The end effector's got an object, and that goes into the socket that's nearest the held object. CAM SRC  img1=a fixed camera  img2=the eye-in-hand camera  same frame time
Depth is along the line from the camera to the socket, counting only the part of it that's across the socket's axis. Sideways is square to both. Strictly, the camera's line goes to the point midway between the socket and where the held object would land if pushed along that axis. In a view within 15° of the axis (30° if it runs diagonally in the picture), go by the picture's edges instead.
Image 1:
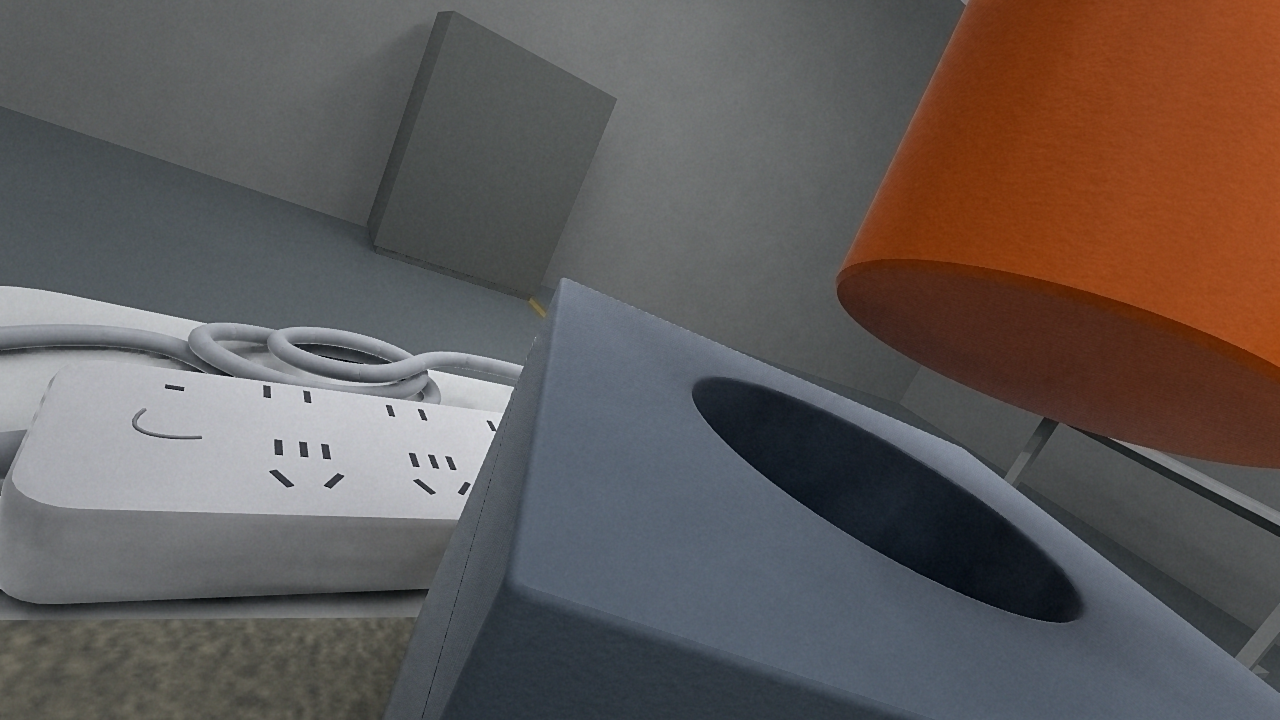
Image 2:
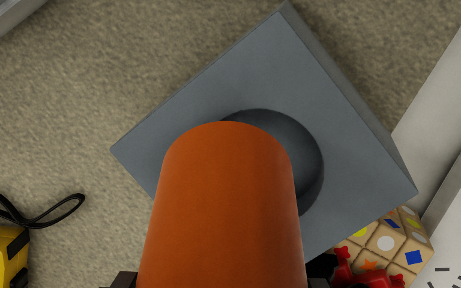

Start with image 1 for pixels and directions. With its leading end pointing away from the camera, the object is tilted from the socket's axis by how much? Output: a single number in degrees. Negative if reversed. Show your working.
If it were straight, the object would be seen about 90° from end-on
It's seen about 105° from end-on
Its rear end leans 105 - 90 = 15° further from the camera, so its leading end points nearer to the camera
Final answer: -15
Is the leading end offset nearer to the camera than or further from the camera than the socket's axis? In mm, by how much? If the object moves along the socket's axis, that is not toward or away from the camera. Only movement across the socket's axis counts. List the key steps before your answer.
Image 1: leading end at (1041, 370), socket at (872, 474)
Image 2: leading end at (226, 175), socket at (259, 170)
Let g be the gap along the axis, d the offset away from image 1's camera, and s the offset to the right in image 1
s ≈ 9.8 mm
In image 1 it looks 19.2 mm out along the axis: 0.97 g + 0.23 d - 0.01 s = 19.2
In image 2 it looks 4.7 mm out along the axis: 0.38 g + 0.9 d + 0.24 s = 4.7
Solving: g = 21.4 mm, d = -6.4 mm
Final answer: Nearer, 6.4 mm
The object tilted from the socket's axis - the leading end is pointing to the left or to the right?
Right
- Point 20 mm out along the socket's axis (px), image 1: (951, 340)
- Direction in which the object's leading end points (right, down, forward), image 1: [-0.44, 0.90, -0.04]
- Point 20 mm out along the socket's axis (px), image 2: (254, 190)
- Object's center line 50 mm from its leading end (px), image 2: (222, 279)
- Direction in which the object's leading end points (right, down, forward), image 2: [0.02, -0.55, 0.84]
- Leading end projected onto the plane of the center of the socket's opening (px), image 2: (234, 156)
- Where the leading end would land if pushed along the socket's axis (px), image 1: (940, 529)
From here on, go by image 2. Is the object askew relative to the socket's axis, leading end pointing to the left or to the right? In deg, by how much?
Left, 11 degrees
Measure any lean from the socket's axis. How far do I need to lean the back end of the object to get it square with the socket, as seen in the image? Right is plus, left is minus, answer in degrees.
-11°
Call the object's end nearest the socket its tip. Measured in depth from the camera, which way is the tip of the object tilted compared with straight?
Toward the camera
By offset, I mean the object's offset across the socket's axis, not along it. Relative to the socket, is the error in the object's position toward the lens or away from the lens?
Toward the lens
